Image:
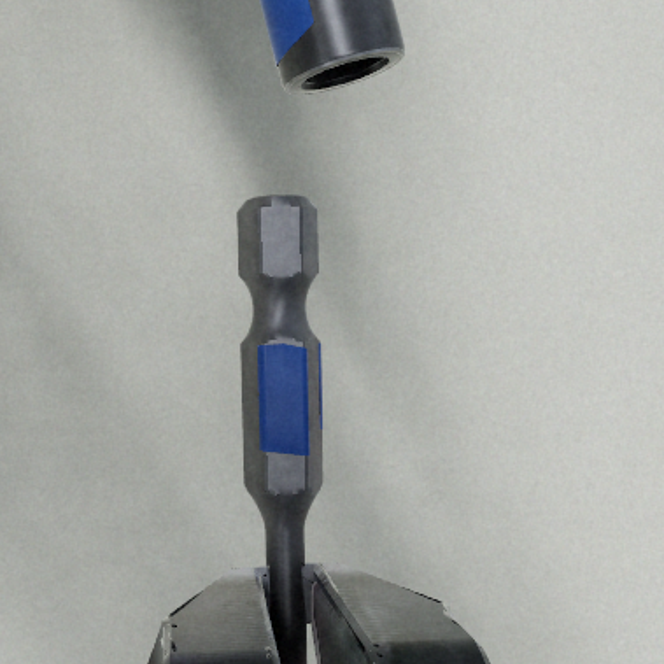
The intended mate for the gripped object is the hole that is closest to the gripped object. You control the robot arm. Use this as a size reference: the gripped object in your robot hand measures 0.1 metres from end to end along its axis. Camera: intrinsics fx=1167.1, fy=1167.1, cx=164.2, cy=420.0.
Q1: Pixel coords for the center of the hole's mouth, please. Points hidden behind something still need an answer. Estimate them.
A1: [344, 73]
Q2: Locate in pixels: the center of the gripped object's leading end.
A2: [276, 198]
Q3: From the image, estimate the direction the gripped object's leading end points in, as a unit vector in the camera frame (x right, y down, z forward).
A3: [-0.03, -1.00, -0.08]
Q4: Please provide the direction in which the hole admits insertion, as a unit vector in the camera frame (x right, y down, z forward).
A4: [-0.25, -0.97, -0.04]
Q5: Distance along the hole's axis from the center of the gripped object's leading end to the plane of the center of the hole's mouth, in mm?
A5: 7.5 mm
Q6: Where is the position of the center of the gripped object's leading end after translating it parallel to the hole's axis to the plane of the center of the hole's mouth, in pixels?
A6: [255, 114]
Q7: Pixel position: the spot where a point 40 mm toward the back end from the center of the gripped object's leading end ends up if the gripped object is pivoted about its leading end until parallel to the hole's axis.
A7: [388, 633]
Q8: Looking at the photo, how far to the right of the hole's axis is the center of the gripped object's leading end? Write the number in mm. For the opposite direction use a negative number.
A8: -8.1
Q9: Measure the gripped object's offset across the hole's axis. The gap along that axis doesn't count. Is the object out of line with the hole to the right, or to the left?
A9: left
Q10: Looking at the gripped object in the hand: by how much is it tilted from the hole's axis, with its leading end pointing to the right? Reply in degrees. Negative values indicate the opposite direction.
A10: 13
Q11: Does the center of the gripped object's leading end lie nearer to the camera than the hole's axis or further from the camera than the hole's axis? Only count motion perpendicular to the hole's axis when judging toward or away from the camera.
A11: further
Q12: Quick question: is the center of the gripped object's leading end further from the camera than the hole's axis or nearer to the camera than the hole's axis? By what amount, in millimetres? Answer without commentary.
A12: further, 5.7 mm
